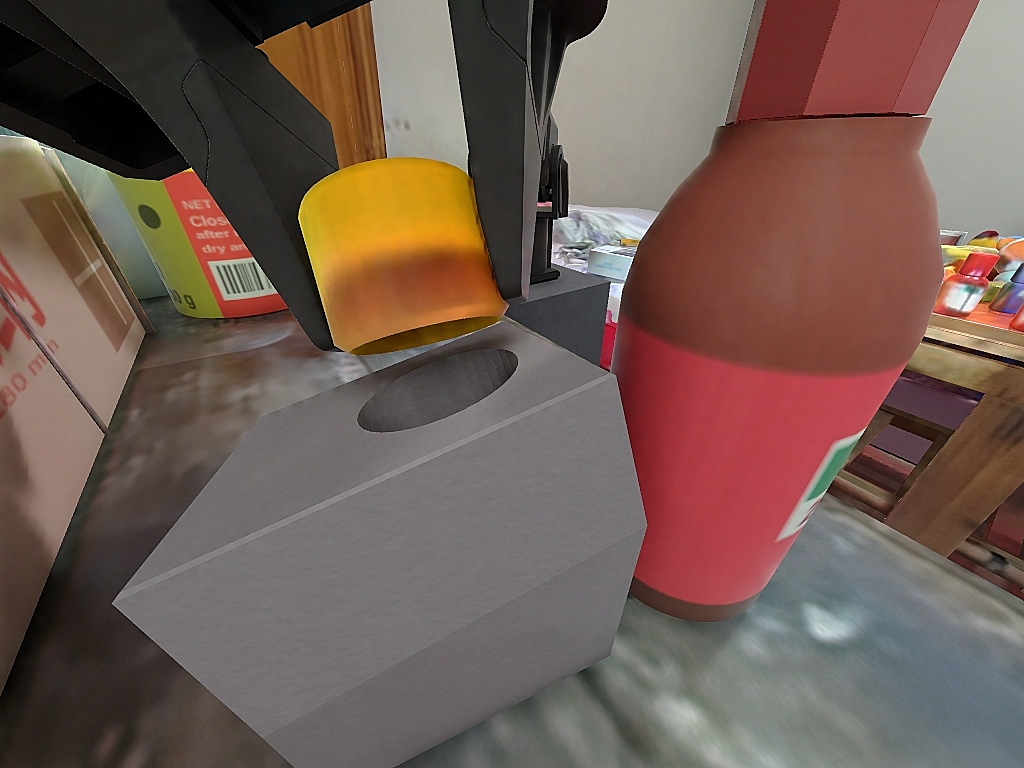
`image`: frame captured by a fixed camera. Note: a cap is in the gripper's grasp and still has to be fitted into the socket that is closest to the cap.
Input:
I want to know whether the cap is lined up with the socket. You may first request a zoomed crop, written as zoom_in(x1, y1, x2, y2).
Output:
zoom_in(200, 110, 620, 530)
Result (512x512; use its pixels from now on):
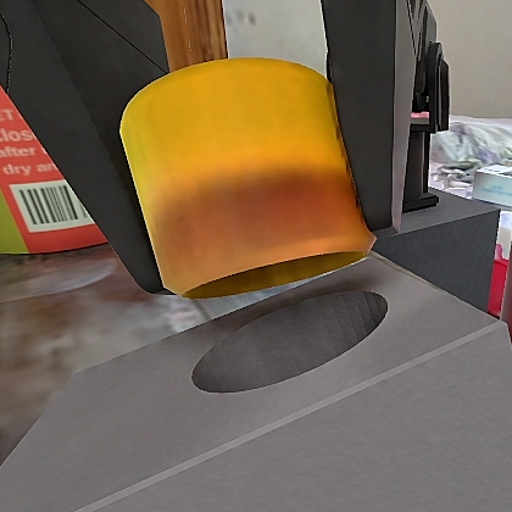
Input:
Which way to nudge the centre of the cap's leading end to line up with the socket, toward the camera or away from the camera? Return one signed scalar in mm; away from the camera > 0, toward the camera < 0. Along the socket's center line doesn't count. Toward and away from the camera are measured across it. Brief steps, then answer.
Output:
Leading end at (278, 276), socket at (291, 333)
Gap along the axis ≈ 10.2 mm
Pushed straight in, it lands at (301, 331)
Its miss has a component of 1.2 px toward the camera
Scale that way ≈ 1.89 px/mm
Offset = 1.2 / 1.89 = 0.6 mm
So: 0.6
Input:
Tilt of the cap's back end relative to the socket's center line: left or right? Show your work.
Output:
Leading end at (278, 276)
20 mm back along its center line: (246, 155)
If it were straight, that would be at (226, 150)
The difference has a component of 17.7 px right
At about 6.59 px/mm, that's 17.7 / 6.59 = 2.7 mm
Its back end leans asin(2.7 / 20) = 8° that way, so its leading end points left
So: Right
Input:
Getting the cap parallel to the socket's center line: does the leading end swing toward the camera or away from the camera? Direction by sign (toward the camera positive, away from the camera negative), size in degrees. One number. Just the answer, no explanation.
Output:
-19
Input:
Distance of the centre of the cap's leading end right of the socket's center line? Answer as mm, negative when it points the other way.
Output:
1.8
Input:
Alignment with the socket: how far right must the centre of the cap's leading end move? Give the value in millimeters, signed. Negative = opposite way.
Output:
-1.8
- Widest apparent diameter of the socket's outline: 210 px
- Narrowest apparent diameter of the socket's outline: 68 px
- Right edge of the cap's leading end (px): (374, 253)
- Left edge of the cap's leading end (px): (174, 300)
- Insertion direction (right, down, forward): [0.29, 0.87, 0.39]
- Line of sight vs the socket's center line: 71°
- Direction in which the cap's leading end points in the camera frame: [0.25, 0.97, 0.06]
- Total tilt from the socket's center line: 20°
